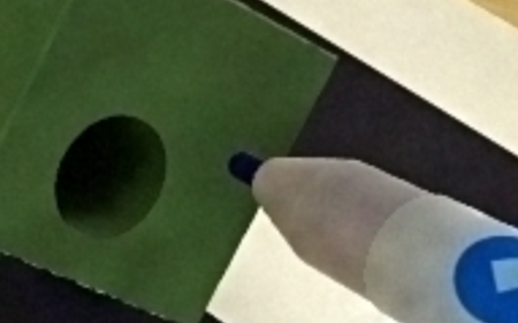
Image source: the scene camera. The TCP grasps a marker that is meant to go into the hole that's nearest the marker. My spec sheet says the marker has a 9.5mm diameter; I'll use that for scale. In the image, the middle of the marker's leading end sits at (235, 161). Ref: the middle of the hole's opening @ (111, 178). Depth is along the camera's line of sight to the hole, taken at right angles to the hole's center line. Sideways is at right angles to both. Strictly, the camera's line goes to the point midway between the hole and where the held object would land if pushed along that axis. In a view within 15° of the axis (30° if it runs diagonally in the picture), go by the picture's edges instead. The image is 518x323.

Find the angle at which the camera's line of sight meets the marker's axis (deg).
42 deg
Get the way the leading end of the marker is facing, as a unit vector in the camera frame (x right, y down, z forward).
[-0.42, -0.37, 0.83]
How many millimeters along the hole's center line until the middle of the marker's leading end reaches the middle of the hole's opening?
5.3 mm
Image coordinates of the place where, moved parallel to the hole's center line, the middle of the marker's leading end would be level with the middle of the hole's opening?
(198, 143)
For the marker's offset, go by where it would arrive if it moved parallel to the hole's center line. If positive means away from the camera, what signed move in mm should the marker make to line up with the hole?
-6.3 mm
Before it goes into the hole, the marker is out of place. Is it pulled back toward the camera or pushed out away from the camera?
Pushed out
